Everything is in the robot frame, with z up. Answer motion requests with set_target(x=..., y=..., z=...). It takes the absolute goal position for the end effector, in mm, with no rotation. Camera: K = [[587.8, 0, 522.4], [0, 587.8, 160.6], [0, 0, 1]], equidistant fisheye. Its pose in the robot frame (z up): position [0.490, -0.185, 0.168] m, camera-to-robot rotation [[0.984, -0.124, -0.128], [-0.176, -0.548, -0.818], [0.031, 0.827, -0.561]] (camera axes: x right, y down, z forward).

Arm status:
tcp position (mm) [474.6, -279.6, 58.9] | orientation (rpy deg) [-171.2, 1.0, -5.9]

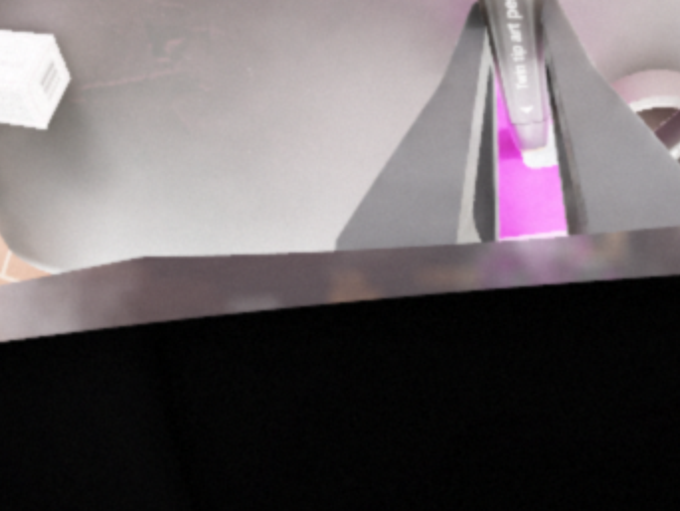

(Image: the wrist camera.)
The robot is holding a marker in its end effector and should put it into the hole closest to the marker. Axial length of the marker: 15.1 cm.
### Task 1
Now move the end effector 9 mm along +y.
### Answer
set_target(x=474.6, y=-270.6, z=58.9)

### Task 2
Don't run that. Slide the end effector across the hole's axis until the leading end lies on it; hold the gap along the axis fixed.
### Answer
set_target(x=479.3, y=-279.6, z=60.6)
